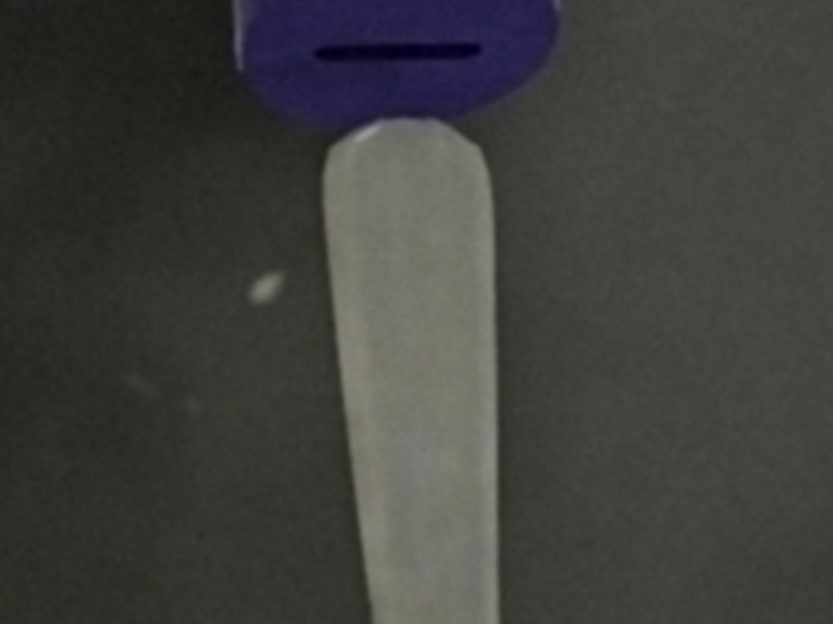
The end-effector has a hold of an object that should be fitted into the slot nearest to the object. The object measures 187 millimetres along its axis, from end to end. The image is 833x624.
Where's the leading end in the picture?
(402, 122)
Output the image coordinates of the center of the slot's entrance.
(397, 52)
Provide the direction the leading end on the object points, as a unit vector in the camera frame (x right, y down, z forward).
[0.00, -0.95, 0.31]
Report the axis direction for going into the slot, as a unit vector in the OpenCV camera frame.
[-0.02, -0.95, 0.31]
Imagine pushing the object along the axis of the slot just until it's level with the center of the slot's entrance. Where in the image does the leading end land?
(397, 49)
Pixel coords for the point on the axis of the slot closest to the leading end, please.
(403, 125)
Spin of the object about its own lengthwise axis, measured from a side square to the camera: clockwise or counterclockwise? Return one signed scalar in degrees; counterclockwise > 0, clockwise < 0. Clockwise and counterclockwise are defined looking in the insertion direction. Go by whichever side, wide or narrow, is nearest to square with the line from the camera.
-11
